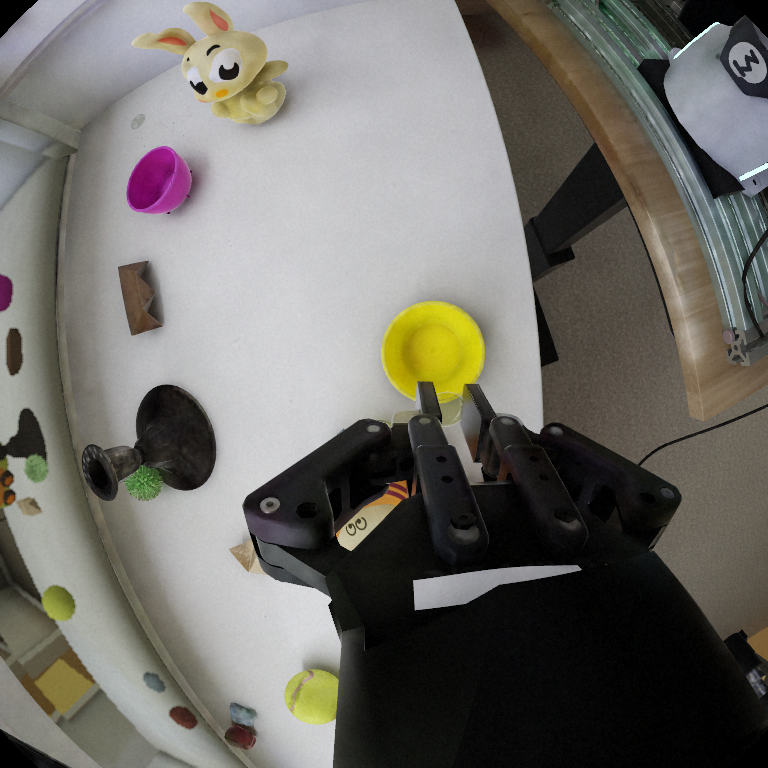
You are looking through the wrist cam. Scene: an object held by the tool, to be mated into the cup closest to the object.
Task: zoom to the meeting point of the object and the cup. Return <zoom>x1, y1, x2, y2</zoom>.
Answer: <zoom>260, 230, 590, 560</zoom>
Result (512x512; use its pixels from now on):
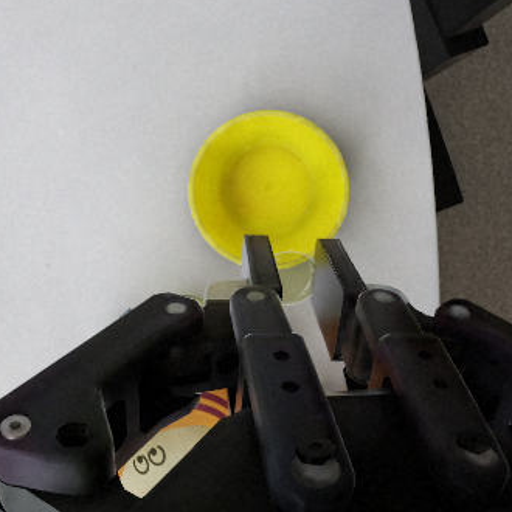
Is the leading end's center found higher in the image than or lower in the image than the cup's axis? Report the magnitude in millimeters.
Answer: Lower, 25.3 mm
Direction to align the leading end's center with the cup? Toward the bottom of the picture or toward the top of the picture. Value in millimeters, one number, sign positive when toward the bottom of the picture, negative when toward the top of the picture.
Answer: -25.3
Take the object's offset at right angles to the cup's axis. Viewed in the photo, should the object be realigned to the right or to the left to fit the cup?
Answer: Left
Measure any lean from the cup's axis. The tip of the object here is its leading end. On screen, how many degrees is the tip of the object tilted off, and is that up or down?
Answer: 24°, up
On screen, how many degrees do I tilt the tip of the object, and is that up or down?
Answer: 24°, down
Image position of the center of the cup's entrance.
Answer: [268, 190]
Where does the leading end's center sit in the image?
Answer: [286, 274]
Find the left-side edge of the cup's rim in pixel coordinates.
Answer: [193, 189]
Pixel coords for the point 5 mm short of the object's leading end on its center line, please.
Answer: [288, 283]
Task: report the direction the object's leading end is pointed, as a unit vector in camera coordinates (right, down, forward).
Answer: [0.01, -0.53, 0.85]
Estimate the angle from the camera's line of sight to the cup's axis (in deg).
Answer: 2 degrees
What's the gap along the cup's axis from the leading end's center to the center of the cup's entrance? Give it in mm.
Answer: Unclear when looking along the axis: roughly 15 to 36 mm. A look from the side would settle it.
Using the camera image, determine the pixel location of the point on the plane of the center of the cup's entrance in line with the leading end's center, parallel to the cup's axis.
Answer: [284, 260]
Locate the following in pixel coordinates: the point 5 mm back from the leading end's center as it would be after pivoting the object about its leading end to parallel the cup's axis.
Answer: [287, 277]
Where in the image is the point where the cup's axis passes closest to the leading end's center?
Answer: [269, 194]
